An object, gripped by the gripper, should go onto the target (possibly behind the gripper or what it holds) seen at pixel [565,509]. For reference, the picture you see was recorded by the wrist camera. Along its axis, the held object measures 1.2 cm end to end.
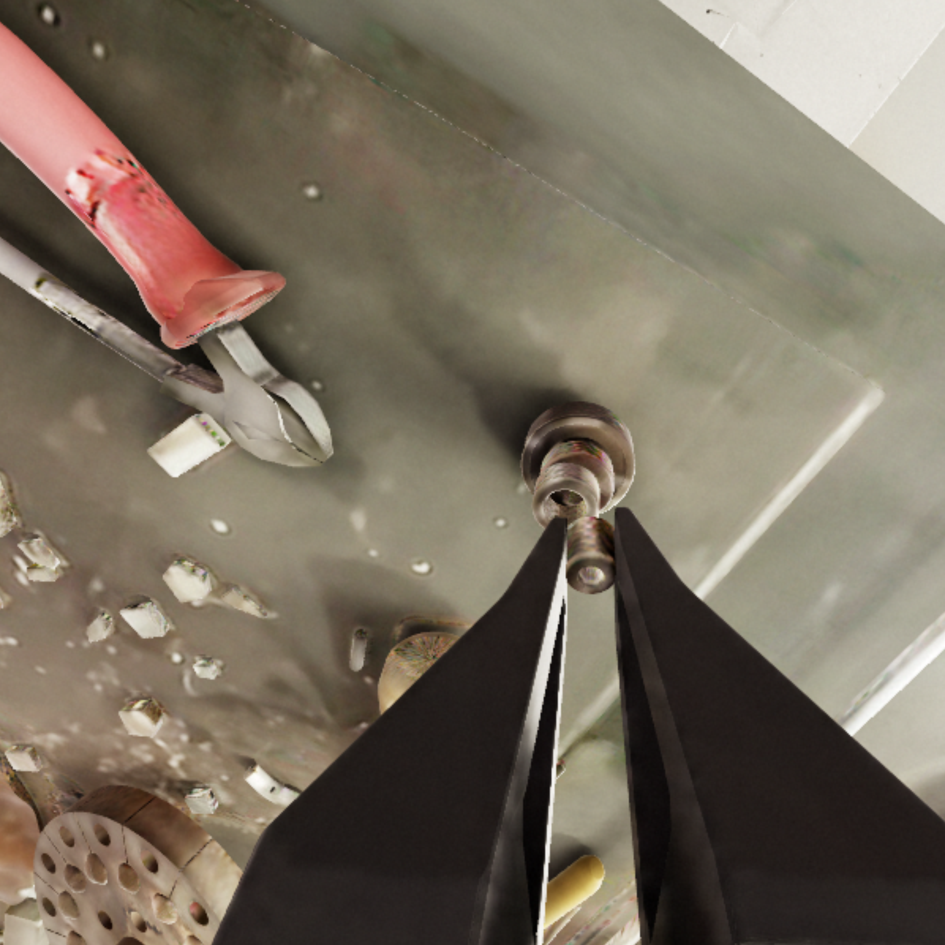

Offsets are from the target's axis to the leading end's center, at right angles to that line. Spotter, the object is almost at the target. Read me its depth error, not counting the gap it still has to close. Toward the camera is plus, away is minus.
-1.7 mm

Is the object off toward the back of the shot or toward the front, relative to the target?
Toward the back

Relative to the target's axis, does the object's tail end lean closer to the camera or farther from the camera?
Farther

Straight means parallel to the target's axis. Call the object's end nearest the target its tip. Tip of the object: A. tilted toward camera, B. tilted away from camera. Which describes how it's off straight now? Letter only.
A

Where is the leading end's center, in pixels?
(590, 533)

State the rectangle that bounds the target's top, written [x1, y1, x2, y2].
[531, 480, 599, 538]

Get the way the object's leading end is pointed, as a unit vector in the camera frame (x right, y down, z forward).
[0.04, -0.48, 0.88]

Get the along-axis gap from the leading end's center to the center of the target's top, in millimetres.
6.2 mm

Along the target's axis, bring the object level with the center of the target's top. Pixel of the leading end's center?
(590, 517)

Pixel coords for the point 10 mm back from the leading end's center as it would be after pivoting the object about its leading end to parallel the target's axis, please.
(590, 563)
